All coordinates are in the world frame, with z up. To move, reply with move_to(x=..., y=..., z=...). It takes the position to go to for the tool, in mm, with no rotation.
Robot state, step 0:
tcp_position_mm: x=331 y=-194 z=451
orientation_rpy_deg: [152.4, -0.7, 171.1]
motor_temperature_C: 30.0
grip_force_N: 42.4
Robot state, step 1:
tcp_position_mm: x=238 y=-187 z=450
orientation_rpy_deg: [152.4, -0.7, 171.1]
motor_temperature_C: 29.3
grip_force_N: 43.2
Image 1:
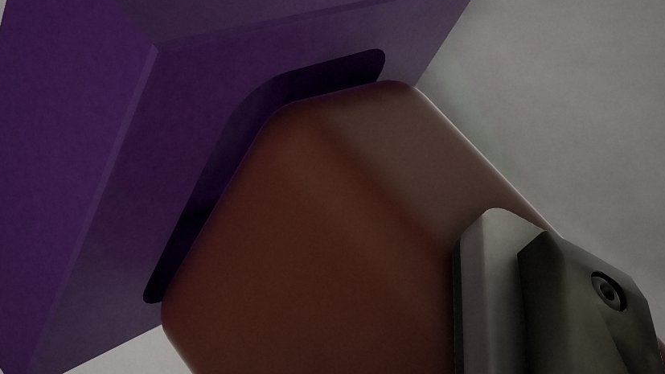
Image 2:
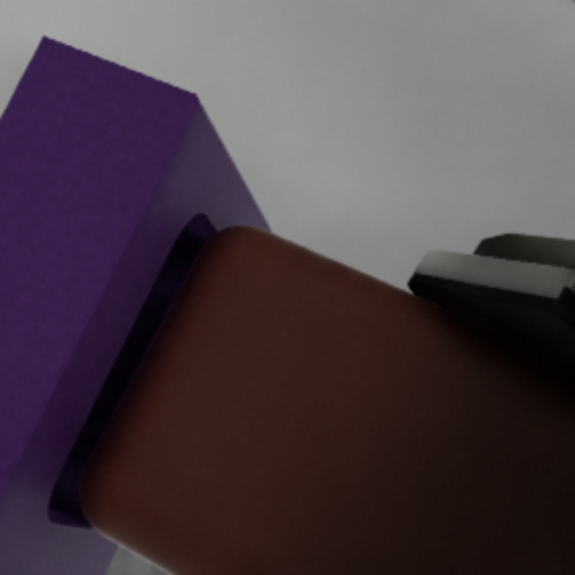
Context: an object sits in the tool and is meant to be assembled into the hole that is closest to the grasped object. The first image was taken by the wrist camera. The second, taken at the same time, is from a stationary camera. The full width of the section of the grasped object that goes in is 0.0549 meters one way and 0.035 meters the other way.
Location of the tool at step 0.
x=331 y=-194 z=451
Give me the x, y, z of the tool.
x=238 y=-187 z=450
